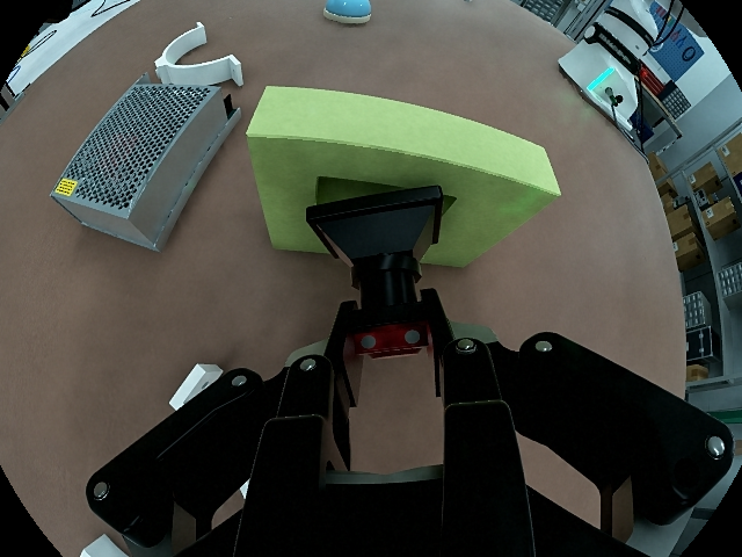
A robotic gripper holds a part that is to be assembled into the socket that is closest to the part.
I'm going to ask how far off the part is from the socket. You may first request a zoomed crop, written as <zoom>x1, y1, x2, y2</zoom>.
<zoom>230, 80, 560, 410</zoom>
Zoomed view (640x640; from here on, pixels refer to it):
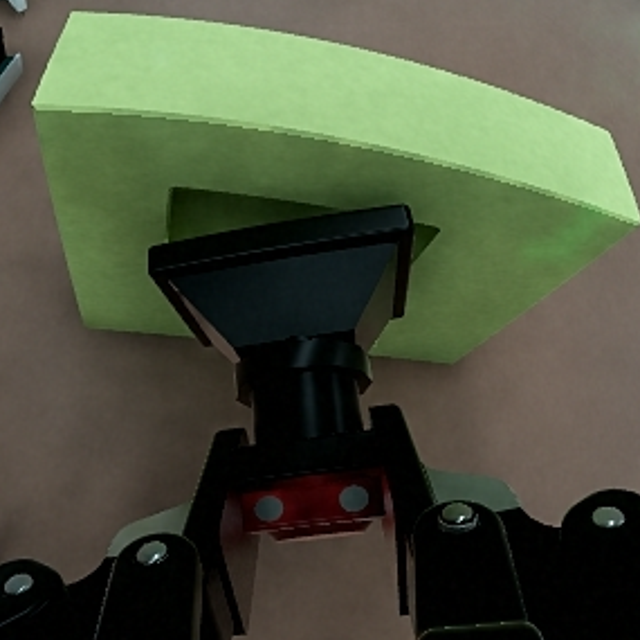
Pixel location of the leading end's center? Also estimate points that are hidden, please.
(288, 270)
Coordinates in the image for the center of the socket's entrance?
(287, 261)
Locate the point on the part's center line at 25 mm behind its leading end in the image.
(302, 377)
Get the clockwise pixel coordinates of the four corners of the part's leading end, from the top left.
(145, 244), (409, 199), (400, 294), (201, 324)
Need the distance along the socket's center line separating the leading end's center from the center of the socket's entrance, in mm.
4
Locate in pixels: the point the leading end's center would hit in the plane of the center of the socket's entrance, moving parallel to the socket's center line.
(289, 254)
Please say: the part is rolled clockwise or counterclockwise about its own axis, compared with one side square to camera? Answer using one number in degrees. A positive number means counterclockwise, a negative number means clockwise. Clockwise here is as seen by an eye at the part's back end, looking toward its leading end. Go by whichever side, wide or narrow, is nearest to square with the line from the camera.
4
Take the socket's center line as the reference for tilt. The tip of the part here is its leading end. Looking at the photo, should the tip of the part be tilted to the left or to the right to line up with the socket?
To the right.
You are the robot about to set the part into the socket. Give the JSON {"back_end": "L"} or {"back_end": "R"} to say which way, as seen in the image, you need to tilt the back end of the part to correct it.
{"back_end": "L"}
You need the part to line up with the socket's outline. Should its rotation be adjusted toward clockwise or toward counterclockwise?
It should be adjusted toward clockwise.
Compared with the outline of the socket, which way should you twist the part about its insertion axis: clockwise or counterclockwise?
Twist it clockwise.
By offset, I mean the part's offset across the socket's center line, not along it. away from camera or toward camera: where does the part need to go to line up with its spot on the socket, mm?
away from camera, 3 mm
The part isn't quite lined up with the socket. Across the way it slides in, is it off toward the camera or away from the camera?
toward
